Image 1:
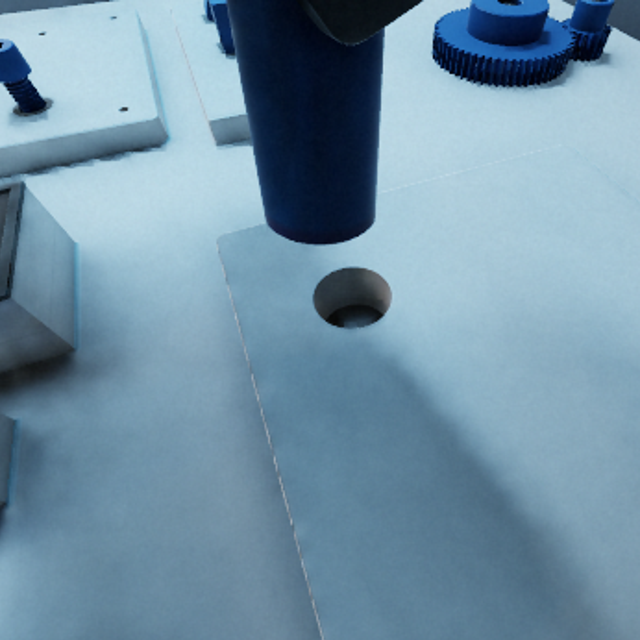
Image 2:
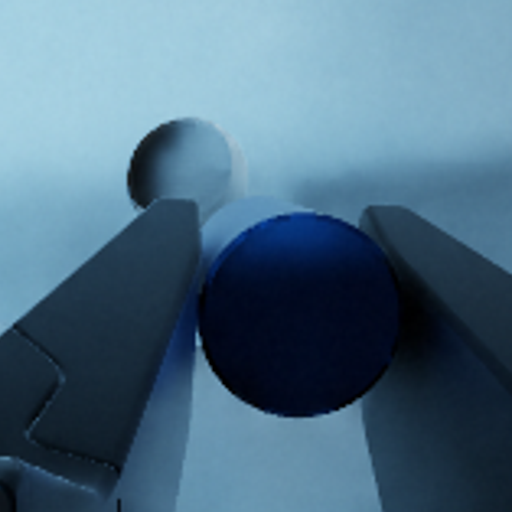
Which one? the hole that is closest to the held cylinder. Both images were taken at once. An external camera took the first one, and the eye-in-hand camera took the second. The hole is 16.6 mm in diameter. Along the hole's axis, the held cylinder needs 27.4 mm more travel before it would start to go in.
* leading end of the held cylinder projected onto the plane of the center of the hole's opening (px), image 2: (223, 220)
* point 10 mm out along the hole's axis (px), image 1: (349, 263)
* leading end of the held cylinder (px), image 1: (321, 216)
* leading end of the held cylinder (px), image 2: (259, 262)
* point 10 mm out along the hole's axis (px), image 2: (197, 189)

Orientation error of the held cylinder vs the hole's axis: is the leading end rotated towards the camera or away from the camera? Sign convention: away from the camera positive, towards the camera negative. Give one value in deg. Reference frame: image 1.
-9

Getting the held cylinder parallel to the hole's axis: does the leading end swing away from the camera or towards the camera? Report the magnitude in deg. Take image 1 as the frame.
away, 9 deg
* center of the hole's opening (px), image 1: (352, 295)
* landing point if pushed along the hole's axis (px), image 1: (338, 324)
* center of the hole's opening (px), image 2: (188, 178)
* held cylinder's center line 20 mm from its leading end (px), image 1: (310, 48)

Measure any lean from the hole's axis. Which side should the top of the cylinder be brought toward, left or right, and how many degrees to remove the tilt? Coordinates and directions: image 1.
Left, 4°

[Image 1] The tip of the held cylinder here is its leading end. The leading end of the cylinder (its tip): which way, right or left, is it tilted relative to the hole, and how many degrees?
Left, 4°

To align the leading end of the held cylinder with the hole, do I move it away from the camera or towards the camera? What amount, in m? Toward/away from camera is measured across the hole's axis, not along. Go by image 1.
away, 0.0070 m

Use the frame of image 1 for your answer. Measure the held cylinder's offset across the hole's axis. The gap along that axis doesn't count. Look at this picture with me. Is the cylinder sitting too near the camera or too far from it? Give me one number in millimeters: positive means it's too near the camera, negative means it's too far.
+7.0 mm
